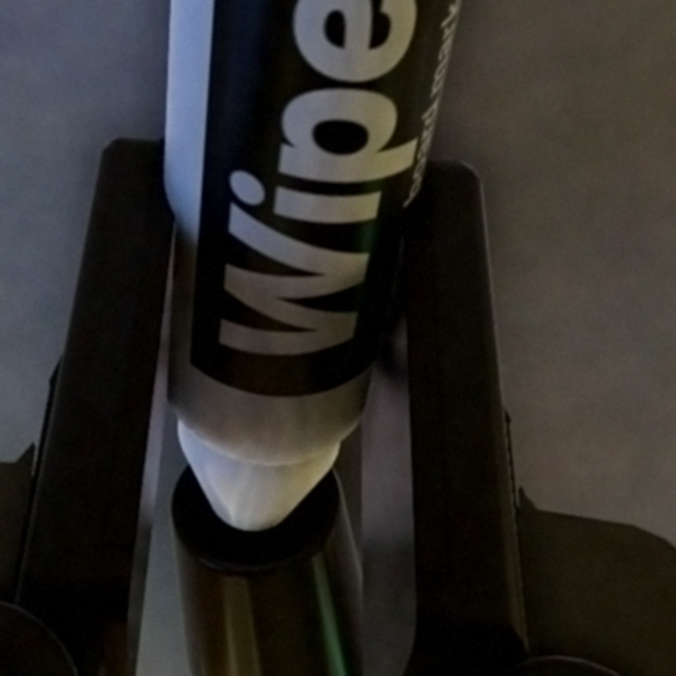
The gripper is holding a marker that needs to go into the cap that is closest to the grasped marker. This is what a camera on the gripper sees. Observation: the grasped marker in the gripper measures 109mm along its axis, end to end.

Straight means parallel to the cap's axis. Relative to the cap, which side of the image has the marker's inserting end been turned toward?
Left
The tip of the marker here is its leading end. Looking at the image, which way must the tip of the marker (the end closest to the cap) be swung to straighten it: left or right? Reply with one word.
right
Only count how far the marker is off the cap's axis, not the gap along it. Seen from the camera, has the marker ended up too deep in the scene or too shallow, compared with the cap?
Too shallow
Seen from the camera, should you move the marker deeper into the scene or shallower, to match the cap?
Deeper
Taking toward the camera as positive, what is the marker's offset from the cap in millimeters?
0.7 mm
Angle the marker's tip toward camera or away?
toward
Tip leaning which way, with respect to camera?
Away from the camera.
